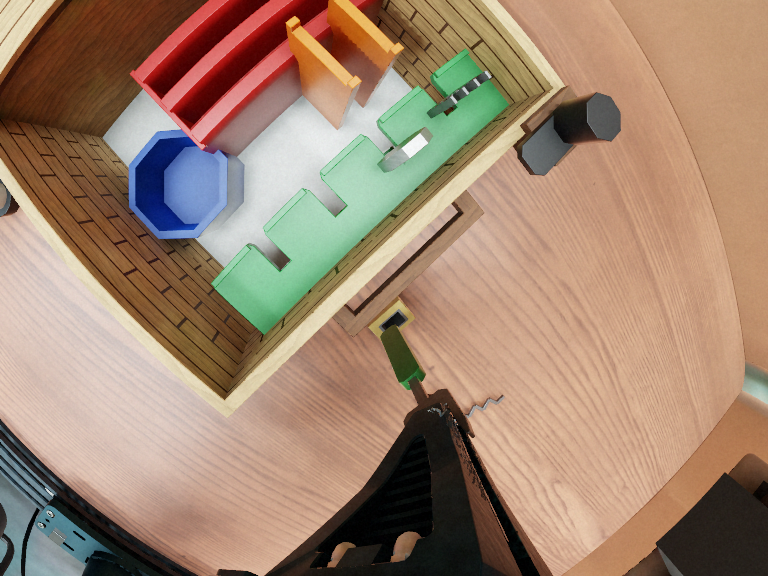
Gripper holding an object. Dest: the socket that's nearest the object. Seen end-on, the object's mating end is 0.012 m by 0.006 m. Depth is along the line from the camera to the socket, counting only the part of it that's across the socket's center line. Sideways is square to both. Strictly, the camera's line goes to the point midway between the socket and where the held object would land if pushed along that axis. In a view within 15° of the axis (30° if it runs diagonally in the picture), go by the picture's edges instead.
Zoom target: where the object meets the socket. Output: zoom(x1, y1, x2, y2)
zoom(340, 270, 440, 370)
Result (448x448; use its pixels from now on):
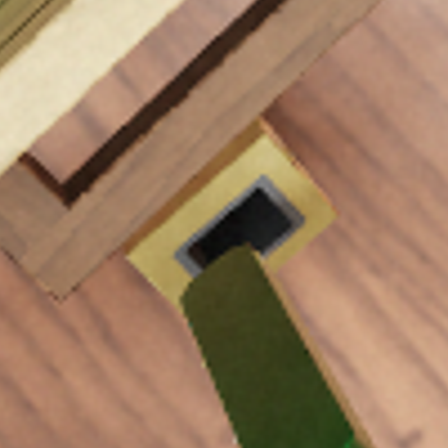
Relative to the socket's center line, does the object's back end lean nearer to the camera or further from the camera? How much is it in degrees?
1° nearer
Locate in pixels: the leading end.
(223, 280)
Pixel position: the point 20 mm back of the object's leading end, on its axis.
(251, 337)
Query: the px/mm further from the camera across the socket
6.5
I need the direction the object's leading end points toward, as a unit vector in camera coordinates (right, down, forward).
[-0.16, -0.24, 0.96]
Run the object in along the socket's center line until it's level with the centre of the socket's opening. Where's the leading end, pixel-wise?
(203, 242)
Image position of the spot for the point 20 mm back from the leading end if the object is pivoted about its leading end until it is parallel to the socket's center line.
(254, 338)
